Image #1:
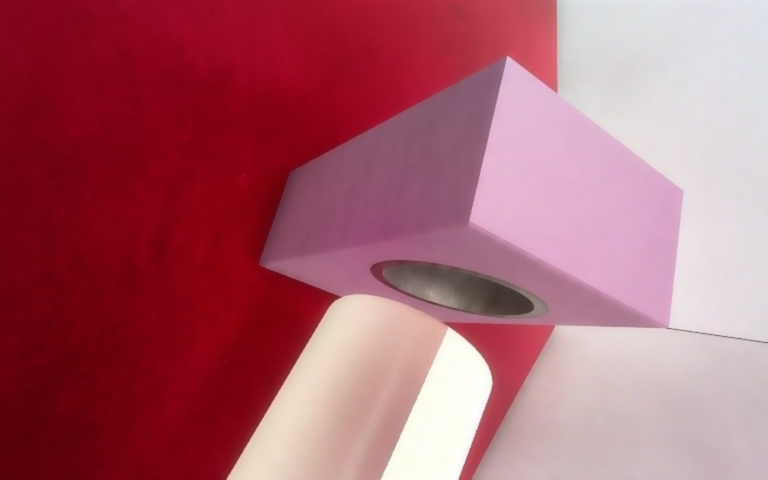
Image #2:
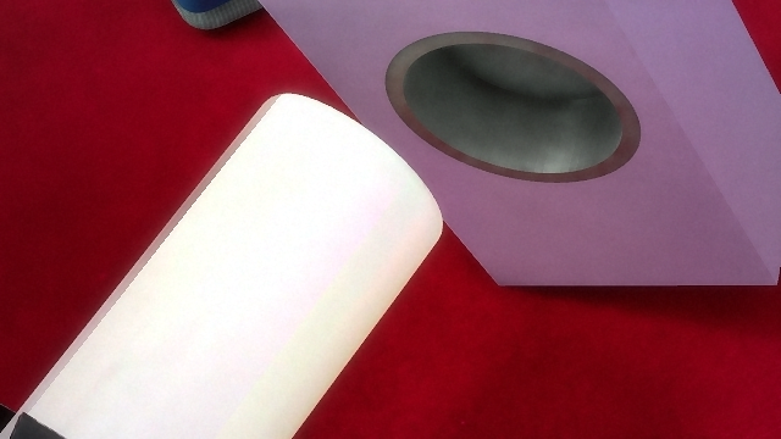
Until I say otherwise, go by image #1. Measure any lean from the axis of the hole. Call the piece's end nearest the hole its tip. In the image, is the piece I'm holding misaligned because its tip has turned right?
Yes

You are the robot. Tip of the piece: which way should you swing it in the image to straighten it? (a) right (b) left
b

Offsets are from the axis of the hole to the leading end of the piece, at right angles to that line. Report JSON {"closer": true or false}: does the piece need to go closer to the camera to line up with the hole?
{"closer": false}

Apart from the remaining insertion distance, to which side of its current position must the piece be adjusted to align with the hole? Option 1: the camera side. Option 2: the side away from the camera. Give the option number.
2

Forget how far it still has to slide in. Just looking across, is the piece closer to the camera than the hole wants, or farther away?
closer

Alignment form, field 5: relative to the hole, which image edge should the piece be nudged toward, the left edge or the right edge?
Right edge

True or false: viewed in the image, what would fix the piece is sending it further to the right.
True

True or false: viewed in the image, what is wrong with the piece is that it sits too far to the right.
False

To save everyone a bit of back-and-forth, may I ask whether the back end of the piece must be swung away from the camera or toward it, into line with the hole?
Away

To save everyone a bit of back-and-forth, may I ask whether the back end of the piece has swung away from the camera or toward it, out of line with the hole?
Toward
